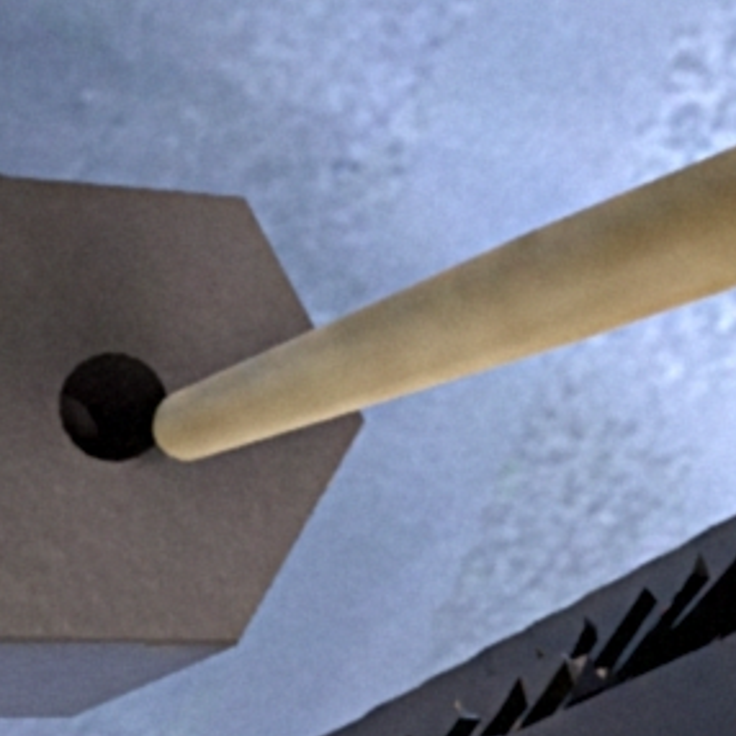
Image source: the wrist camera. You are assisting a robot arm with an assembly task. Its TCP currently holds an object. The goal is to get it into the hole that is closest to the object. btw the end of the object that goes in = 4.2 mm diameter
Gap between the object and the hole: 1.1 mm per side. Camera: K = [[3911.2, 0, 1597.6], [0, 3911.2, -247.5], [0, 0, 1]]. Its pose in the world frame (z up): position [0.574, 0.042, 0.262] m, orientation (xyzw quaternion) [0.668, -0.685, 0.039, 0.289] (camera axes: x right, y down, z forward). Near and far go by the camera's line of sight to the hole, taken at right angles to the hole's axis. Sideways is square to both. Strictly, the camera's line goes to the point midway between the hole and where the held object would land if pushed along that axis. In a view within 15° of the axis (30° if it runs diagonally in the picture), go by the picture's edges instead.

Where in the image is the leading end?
[178, 428]

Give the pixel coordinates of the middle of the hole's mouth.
[114, 407]

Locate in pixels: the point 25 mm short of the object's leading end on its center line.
[349, 363]

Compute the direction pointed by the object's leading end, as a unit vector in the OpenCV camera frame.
[-0.63, 0.26, 0.73]

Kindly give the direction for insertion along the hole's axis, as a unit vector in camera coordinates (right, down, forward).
[-0.65, 0.34, 0.68]

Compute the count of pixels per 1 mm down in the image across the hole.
17.1

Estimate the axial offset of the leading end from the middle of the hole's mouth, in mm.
5.6

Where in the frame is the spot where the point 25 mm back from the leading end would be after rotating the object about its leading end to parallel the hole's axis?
[371, 325]

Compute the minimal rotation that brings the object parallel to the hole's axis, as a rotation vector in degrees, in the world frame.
[4, 4, -1]

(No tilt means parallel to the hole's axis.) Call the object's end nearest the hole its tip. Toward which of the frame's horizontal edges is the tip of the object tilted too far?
Toward the top edge

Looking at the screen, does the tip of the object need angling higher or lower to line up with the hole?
Lower

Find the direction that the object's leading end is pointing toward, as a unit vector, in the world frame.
[-0.54, 0.27, -0.80]

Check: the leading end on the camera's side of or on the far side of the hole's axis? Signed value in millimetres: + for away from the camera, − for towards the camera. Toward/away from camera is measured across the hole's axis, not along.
0.1

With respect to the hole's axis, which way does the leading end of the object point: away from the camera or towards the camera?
Away

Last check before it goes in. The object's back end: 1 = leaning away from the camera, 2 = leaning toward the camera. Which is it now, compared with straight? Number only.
2

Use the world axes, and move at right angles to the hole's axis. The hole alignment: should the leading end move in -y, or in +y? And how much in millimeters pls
1.1 mm +y
